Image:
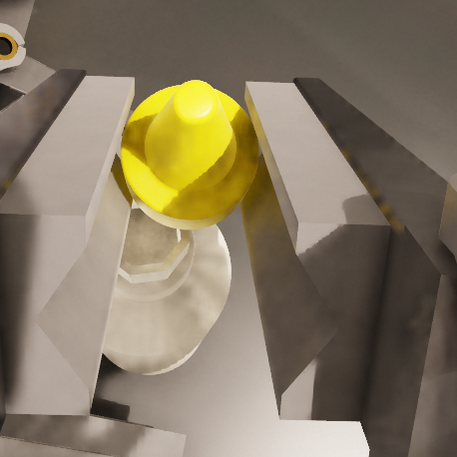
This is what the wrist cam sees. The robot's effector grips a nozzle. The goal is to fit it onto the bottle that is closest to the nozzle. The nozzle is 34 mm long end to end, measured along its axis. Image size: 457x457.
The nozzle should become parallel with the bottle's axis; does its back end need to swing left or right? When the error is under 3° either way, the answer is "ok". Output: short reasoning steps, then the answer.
Lower end at (188, 168)
30 mm back along its center line: (194, 111)
If it were straight, that would be at (199, 90)
The difference has a component of 3.7 px left
At about 8.43 px/mm, that's 3.7 / 8.43 = 0.4 mm
Its back end leans asin(0.4 / 30) = 1° that way, so its lower end points right
=> ok
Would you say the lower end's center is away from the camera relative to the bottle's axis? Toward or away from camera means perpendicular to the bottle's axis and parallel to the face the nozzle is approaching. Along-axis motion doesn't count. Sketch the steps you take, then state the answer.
Lower end at (188, 168), bottle at (143, 228)
Gap along the axis ≈ 4.9 mm
Pushed straight on, it lands at (186, 177)
Its miss has a component of 54.2 px away from the camera
Scale that way ≈ 5.94 px/mm
Offset = 54.2 / 5.94 = 9.1 mm
=> Yes
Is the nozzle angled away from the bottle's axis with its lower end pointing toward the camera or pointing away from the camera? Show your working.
Lower end at (188, 168)
30 mm back along its center line: (194, 111)
If it were straight, that would be at (199, 90)
The difference has a component of 20.2 px toward the camera
At about 7.92 px/mm, that's 20.2 / 7.92 = 2.6 mm
Its back end leans asin(2.6 / 30) = 5° that way, so its lower end points away from the camera
=> Away
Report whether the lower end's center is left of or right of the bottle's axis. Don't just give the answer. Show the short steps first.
Lower end at (188, 168), bottle at (143, 228)
Gap along the axis ≈ 4.9 mm
Pushed straight on, it lands at (186, 177)
Its miss has a component of 40.7 px right
Scale that way ≈ 6.15 px/mm
Offset = 40.7 / 6.15 = 6.6 mm
=> Right
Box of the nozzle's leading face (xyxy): [124, 106, 251, 230]
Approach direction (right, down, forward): [-0.06, 0.20, 0.98]
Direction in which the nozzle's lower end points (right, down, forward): [-0.04, 0.12, 0.99]
